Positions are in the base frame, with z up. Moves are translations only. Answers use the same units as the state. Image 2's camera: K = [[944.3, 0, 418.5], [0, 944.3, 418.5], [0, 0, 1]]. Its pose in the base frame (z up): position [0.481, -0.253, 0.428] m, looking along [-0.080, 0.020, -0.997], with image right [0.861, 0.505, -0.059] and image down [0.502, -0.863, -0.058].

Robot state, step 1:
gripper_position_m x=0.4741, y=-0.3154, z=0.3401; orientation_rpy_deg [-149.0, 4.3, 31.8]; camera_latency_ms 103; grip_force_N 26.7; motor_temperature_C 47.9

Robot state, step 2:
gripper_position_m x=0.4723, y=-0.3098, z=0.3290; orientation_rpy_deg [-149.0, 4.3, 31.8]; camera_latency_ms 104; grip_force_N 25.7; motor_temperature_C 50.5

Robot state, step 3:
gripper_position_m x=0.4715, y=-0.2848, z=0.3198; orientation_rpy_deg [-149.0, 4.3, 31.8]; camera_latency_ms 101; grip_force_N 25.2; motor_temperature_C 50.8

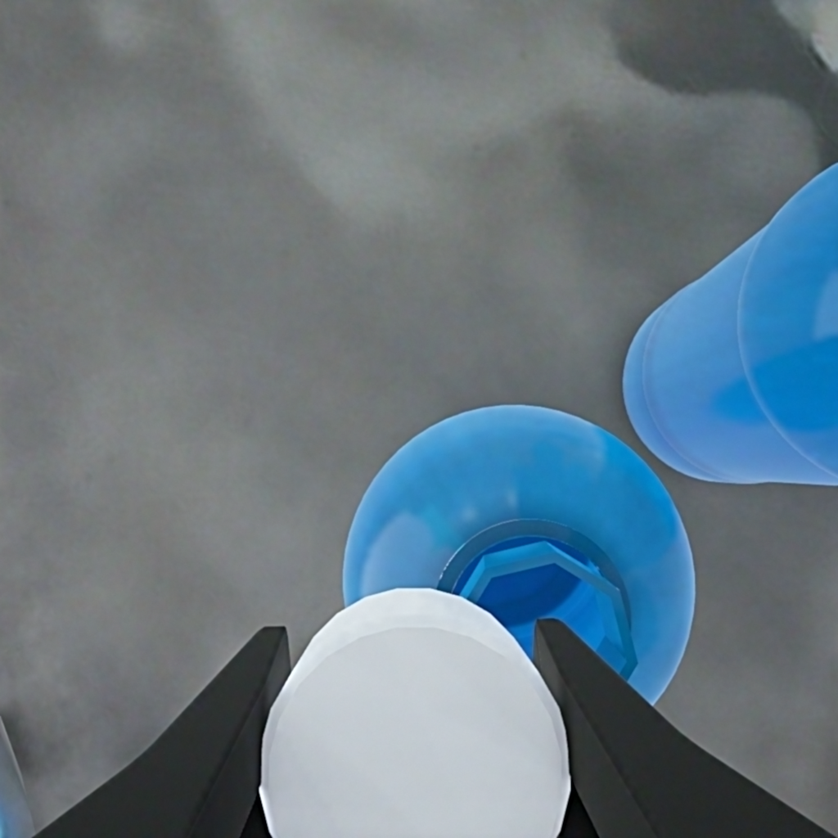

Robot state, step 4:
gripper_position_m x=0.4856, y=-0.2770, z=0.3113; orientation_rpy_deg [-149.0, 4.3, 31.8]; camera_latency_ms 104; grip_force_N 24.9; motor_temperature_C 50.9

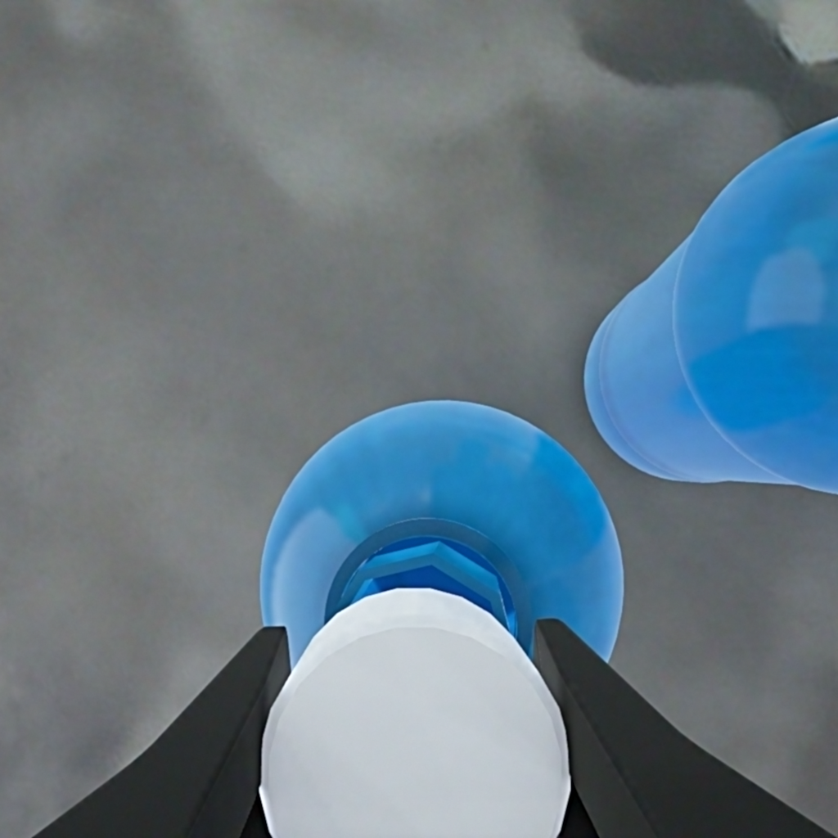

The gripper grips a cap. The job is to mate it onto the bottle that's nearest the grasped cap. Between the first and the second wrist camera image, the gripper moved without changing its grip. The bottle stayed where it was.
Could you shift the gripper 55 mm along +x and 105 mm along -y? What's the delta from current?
x=0.0550, y=-0.1050, z=0.0000
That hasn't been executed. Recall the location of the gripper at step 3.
x=0.4715, y=-0.2848, z=0.3198
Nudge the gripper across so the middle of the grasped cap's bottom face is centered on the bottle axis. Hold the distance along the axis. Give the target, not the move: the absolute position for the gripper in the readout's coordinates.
x=0.4824, y=-0.2710, z=0.3113
